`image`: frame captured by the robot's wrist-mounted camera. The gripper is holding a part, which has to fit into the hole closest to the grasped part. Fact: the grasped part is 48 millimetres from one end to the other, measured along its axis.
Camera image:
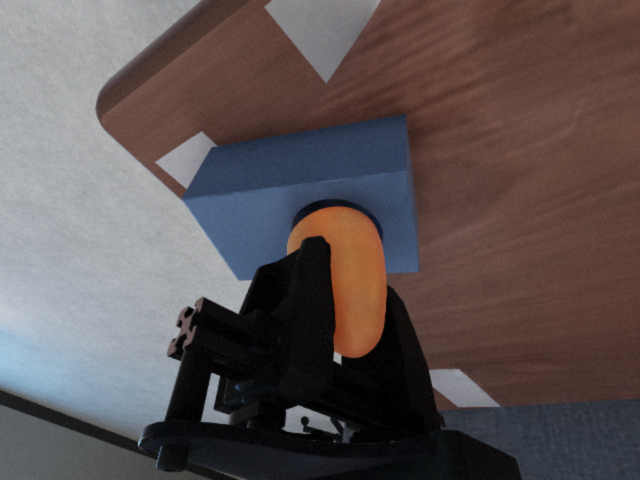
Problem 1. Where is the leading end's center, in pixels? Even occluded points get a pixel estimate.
(333, 243)
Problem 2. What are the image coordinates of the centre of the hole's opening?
(337, 234)
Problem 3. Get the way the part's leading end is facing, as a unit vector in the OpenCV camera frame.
[-0.12, -0.65, 0.75]
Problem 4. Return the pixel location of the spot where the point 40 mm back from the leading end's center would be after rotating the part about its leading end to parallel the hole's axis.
(317, 339)
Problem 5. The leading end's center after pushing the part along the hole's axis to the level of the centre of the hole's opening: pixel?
(335, 226)
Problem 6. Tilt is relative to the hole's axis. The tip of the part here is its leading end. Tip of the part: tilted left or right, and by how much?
Left by 14°
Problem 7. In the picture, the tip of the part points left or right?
left
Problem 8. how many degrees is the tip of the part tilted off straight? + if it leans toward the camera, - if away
-8°
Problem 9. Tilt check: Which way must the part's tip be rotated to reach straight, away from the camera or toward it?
The tip must be rotated 8° toward the camera.
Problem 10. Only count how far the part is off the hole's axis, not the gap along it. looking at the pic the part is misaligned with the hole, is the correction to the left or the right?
to the right
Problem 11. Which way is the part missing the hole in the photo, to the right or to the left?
It's missing it to the left.
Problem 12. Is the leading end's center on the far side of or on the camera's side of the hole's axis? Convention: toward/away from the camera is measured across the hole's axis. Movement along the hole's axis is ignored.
Camera's side
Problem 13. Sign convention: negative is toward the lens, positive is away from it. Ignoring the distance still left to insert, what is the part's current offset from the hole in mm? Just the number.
-5
